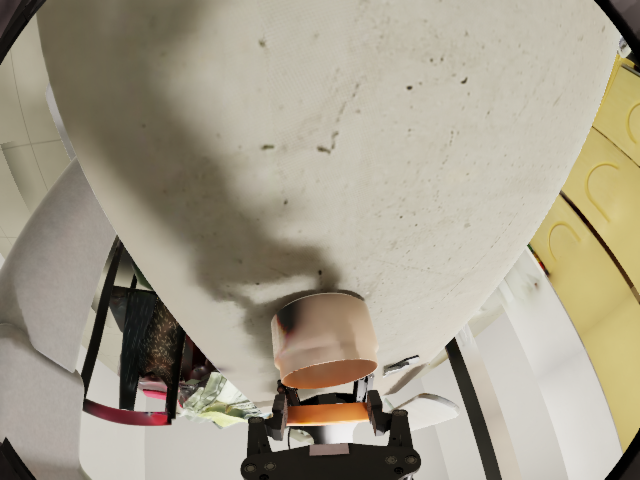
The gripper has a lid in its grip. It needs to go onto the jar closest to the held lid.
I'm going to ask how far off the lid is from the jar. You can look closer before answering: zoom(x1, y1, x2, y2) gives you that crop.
zoom(200, 270, 410, 480)
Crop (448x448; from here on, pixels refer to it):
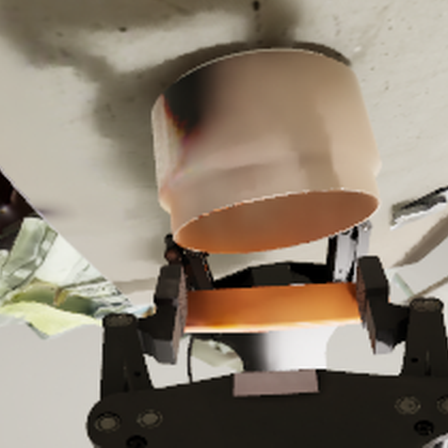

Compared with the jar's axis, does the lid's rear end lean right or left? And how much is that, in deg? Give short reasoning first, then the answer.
Leading end at [271, 295]
10 mm back along its center line: [272, 319]
If it were straight, that would be at [275, 319]
The difference has a component of 2.9 px left
At about 2.62 px/mm, that's 2.9 / 2.62 = 1.1 mm
Its rear end leans asin(1.1 / 10) = 6° that way, so its leading end points right
Answer: 6 degrees left

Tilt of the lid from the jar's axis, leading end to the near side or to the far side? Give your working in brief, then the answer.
If it were straight, the lid would be seen about 81° from end-on
It's seen about 86° from end-on
Its rear end leans 86 - 81 = 5° to the far side, so its leading end points to the near side
Answer: near side

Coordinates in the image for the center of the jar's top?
[278, 226]

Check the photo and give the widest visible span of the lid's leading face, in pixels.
233

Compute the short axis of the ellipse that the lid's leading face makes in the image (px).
15

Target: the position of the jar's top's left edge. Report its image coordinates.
[173, 241]

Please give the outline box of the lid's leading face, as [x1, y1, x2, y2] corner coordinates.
[154, 281, 388, 303]

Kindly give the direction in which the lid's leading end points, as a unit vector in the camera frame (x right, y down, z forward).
[-0.05, -0.79, 0.61]

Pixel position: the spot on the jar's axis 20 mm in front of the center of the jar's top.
[287, 273]

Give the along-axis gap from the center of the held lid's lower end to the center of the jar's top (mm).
26.6

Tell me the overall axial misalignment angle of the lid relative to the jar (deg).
8
